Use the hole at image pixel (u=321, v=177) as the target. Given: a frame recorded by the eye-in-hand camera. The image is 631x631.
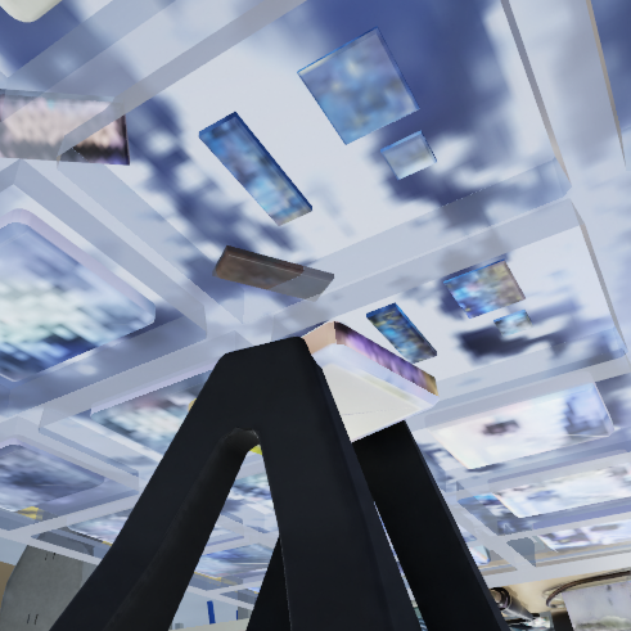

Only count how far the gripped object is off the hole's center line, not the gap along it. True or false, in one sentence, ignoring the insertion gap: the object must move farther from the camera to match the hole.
False, it must not move farther from the camera.

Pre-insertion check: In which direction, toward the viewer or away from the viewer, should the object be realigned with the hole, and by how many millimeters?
Toward the viewer, 41.9 mm

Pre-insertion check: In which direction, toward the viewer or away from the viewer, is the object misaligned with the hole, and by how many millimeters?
Away from the viewer, 41.9 mm

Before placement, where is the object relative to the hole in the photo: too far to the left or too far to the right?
It's too far to the left.

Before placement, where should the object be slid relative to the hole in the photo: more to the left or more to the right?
It should be slid more to the right.

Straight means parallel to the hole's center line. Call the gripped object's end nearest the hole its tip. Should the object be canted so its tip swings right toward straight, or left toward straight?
Right

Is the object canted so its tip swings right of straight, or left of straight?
Left

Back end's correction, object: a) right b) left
b

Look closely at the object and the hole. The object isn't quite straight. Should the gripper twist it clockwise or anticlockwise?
clockwise
